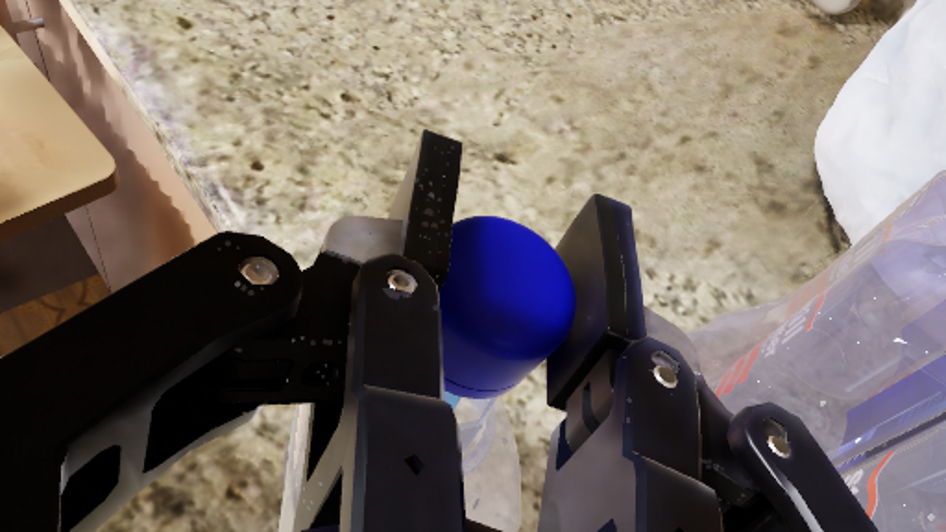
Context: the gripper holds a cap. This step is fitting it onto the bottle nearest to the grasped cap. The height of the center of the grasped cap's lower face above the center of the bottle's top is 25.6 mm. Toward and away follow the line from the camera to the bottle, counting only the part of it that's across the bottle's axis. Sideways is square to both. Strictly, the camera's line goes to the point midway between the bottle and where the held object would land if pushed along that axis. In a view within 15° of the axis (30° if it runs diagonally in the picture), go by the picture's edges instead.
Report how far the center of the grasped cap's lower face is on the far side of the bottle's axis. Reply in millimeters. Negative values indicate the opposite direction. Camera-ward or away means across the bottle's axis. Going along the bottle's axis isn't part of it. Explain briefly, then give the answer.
Leading end at (466, 329), bottle at (449, 382)
Gap along the axis ≈ 25.6 mm
Pushed straight on, it lands at (438, 384)
Its miss has a component of 5.8 px to the near side
Scale that way ≈ 4.02 px/mm
Offset = 5.8 / 4.02 = 1.4 mm
Answer: -1.4
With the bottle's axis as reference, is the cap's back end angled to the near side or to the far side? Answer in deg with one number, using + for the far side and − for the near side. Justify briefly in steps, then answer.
If it were straight, the cap would be seen about 32° from end-on
It's seen about 36° from end-on
Its back end leans 36 - 32 = 4° to the far side, so its leading end points to the near side
Answer: 4
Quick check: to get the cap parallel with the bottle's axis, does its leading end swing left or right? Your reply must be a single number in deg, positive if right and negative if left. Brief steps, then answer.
Leading end at (466, 329)
20 mm back along its center line: (509, 276)
If it were straight, that would be at (493, 275)
The difference has a component of 14.9 px right
At about 5.75 px/mm, that's 14.9 / 5.75 = 2.6 mm
Its back end leans asin(2.6 / 20) = 7° that way, so its leading end points left
Answer: 7
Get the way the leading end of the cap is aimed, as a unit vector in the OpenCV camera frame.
[-0.38, 0.53, 0.76]
